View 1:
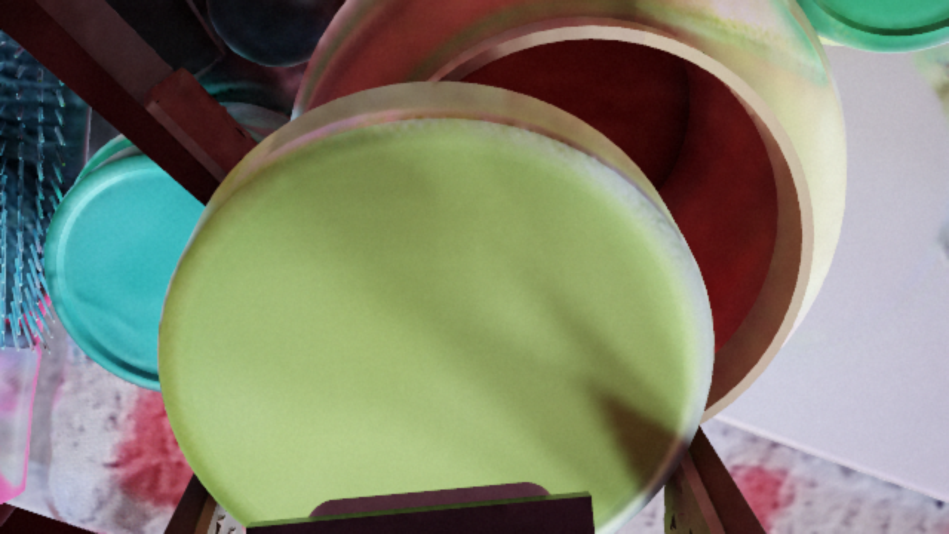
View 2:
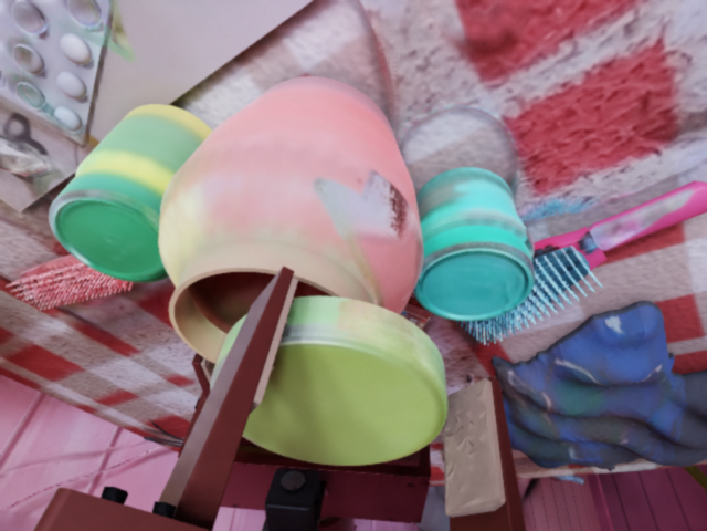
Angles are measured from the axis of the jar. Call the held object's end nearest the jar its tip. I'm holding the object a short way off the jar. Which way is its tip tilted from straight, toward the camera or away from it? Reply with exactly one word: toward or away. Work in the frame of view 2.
away
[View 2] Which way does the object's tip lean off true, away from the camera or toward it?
Away
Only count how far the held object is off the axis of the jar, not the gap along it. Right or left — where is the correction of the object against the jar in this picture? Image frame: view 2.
Left
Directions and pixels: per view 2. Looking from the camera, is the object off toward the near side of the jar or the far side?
Far side
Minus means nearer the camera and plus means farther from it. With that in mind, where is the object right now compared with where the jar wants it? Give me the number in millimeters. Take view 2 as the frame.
+2.9 mm
